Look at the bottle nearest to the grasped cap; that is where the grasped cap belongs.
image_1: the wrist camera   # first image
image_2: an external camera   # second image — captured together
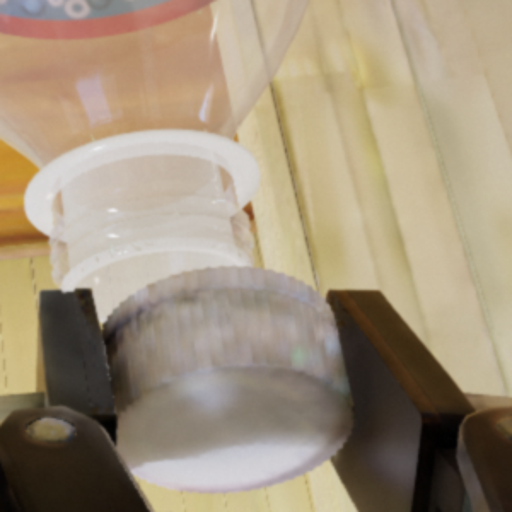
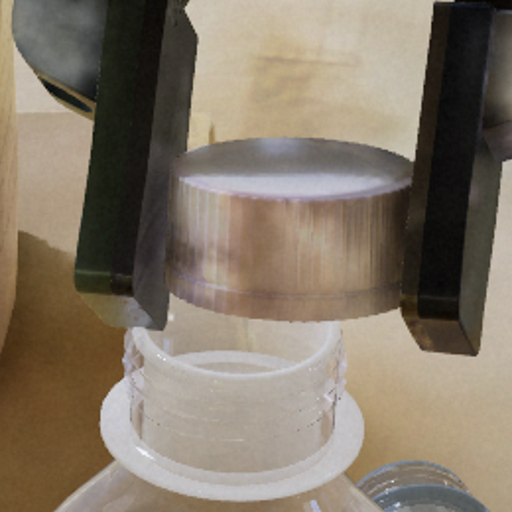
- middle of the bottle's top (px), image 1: (156, 288)
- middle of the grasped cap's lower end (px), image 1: (214, 337)
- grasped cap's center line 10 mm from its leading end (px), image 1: (225, 403)
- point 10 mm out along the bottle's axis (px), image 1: (168, 360)
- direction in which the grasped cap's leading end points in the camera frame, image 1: [-0.01, -0.73, 0.69]
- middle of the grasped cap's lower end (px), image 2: (292, 286)
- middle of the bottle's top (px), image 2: (236, 324)
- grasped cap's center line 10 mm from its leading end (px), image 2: (294, 204)
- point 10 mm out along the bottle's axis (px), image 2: (239, 252)
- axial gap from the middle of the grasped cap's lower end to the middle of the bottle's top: 7 mm
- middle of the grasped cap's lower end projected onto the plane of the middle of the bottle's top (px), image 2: (289, 335)
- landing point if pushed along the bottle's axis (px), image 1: (206, 287)
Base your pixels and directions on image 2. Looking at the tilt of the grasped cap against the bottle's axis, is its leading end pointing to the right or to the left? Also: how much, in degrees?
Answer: right, 1°
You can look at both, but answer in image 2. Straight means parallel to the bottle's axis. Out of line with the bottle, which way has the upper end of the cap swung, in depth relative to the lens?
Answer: Away from the lens
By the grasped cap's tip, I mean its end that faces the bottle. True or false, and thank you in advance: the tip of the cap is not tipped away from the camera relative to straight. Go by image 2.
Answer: True
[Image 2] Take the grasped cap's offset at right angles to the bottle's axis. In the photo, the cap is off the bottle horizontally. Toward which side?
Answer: The right side
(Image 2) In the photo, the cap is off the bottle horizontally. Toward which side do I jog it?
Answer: The left side
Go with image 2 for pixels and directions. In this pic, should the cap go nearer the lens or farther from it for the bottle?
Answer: Farther
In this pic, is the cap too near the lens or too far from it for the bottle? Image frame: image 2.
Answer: Too near
